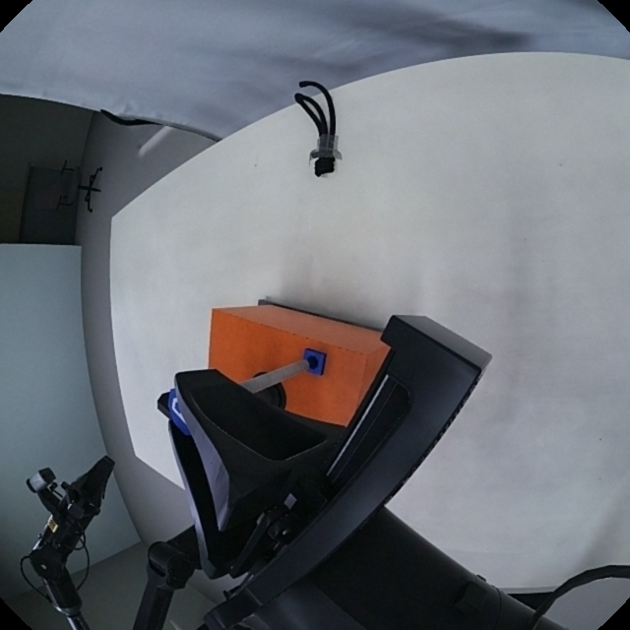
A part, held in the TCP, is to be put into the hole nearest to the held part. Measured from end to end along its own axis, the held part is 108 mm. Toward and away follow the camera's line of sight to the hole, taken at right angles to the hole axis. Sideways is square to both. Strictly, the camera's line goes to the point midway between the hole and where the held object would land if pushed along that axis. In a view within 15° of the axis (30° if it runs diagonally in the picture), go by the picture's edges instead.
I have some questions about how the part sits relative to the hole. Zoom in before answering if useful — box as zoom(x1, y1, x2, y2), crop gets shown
zoom(260, 310, 360, 410)
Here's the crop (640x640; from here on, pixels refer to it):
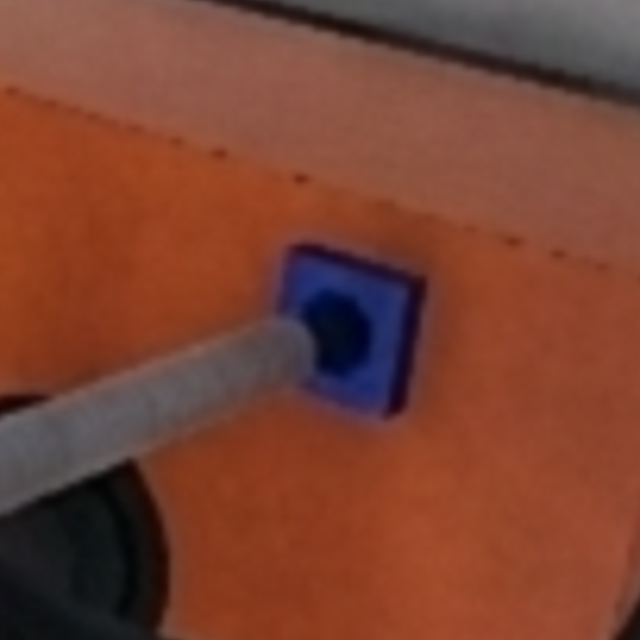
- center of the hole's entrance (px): x=335, y=333
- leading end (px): x=299, y=345
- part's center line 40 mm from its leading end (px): x=86, y=431
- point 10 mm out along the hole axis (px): x=290, y=351
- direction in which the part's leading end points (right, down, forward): [0.49, -0.07, 0.87]
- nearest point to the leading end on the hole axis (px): x=288, y=352
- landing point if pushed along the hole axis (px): x=346, y=327
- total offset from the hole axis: 2 mm
